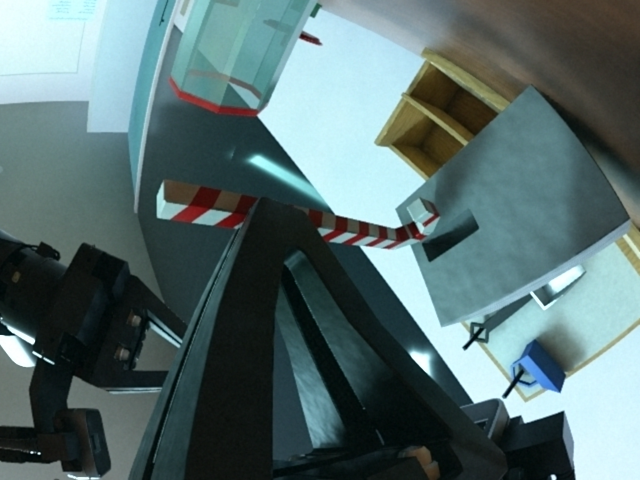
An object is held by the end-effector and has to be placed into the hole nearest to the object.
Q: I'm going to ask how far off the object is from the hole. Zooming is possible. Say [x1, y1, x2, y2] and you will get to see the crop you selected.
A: [160, 120, 510, 470]
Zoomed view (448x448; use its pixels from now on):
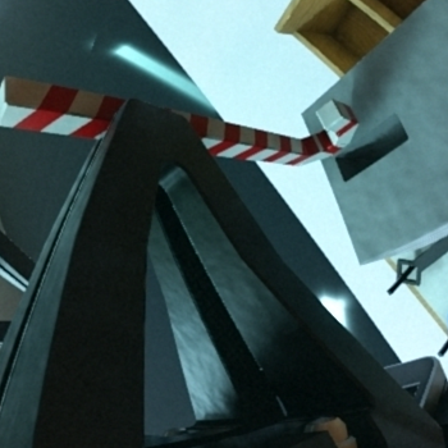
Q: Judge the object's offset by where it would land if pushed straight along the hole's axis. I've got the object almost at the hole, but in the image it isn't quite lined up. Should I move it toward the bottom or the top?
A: bottom
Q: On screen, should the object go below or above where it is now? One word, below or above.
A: below
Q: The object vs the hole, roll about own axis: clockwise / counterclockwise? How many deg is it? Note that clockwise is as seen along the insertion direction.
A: 3° counterclockwise
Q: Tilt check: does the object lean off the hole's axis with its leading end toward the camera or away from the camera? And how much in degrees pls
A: 9° away
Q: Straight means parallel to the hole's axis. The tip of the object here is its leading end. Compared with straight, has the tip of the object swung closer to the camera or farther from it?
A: farther
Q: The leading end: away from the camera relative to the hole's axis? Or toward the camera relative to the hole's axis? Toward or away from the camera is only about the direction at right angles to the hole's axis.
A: Away
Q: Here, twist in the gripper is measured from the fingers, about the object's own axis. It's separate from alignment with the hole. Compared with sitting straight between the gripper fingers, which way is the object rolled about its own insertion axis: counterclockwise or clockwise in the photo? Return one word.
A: counterclockwise
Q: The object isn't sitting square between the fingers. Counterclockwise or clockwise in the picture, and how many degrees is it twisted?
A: Counterclockwise, 2°
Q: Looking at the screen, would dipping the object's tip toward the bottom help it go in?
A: No
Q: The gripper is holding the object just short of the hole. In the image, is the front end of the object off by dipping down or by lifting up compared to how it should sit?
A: down
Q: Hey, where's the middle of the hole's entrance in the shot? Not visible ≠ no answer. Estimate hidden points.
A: (369, 149)
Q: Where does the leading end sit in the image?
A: (336, 140)
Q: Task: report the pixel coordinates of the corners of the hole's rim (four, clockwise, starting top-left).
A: (334, 157), (395, 111), (409, 139), (344, 183)
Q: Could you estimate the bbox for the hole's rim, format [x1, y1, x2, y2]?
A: [334, 111, 409, 183]
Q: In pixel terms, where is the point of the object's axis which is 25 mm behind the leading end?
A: (292, 129)
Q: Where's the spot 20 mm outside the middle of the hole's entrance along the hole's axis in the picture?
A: (331, 144)
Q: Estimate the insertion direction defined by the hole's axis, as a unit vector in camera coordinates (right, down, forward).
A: [0.83, 0.05, 0.55]
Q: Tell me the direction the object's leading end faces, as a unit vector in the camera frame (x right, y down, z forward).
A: [0.73, 0.10, 0.67]
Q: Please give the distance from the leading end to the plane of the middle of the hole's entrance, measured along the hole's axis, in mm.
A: 5.7
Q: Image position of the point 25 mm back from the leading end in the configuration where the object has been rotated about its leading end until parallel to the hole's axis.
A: (281, 134)
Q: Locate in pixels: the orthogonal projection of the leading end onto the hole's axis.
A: (359, 147)
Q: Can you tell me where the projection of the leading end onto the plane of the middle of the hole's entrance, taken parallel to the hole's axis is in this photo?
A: (347, 142)
